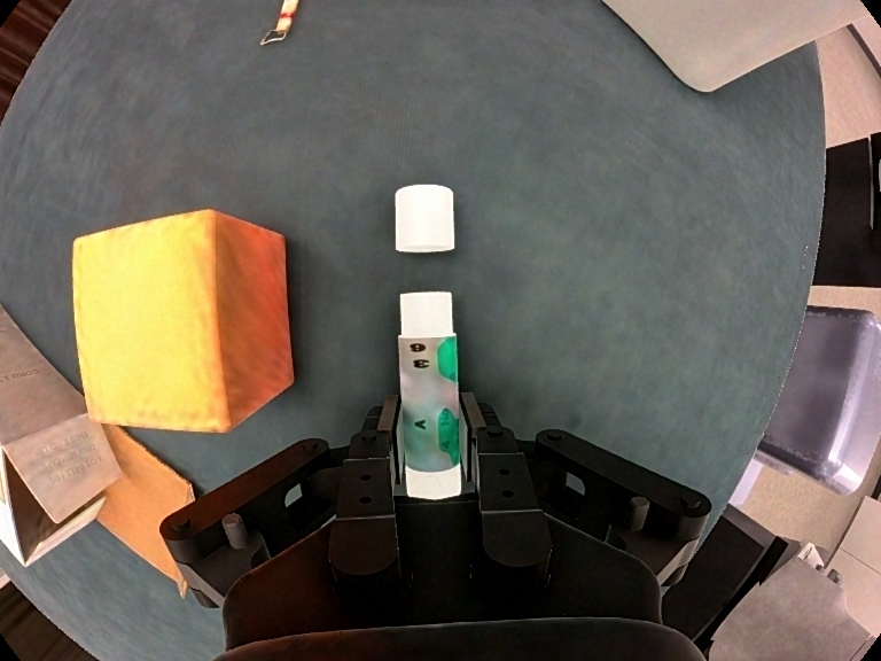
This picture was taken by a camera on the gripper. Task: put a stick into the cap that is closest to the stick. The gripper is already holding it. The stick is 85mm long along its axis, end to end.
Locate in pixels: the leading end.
(425, 293)
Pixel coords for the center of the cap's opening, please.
(425, 248)
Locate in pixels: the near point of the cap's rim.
(425, 245)
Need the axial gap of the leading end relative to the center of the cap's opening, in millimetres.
18.3 mm
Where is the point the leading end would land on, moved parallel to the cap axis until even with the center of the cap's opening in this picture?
(424, 248)
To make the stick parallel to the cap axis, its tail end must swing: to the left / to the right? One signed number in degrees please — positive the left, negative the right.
1
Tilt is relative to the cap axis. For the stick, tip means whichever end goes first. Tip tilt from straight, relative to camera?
4° away from the camera.
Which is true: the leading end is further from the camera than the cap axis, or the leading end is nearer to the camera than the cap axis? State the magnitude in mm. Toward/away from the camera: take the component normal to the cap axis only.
Unclear from this view: probably between 7.0 mm nearer and 9.0 mm further. I'd look again from closer, or from another side.
